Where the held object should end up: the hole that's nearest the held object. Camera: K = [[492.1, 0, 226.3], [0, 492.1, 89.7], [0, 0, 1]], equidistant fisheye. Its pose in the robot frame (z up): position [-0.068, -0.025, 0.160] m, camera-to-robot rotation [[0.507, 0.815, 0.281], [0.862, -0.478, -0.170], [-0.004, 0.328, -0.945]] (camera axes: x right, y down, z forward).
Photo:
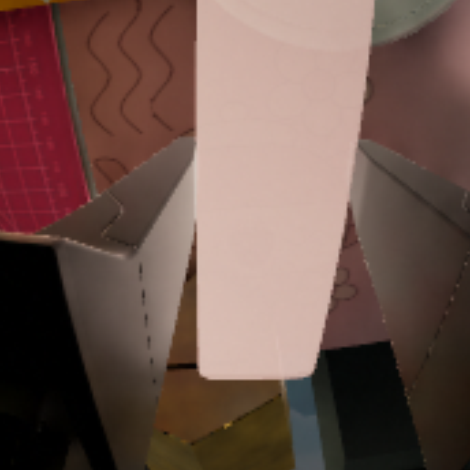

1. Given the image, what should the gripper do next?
Tilt the held object's rear end 11° left and 4° to the far side, pivoting on its leading end. Shift the held object 17.3 mm left and 14.0 mm to the far side. Then slide it straight in.
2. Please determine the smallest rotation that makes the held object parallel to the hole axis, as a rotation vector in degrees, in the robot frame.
[0, -1, 11]
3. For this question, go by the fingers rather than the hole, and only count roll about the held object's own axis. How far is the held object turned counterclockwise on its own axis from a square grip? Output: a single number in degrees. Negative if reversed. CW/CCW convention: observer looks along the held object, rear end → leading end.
1
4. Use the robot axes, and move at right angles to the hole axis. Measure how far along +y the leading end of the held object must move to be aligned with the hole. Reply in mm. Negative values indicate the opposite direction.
-18.7
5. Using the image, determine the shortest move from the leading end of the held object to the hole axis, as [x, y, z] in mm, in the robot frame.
[-7.0, -18.7, -9.8]
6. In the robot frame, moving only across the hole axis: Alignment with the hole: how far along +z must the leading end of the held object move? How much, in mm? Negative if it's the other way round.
-9.8
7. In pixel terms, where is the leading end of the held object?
(256, 377)
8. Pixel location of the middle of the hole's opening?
(195, 365)
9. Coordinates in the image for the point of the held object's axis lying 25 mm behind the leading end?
(261, 324)
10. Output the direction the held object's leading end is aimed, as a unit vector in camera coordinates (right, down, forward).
[-0.02, 0.94, 0.35]
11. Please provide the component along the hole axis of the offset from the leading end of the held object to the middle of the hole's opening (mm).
3.0
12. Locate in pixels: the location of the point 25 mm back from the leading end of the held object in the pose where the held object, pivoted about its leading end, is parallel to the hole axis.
(243, 324)
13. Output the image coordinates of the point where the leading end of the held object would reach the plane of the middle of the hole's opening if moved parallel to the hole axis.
(257, 382)
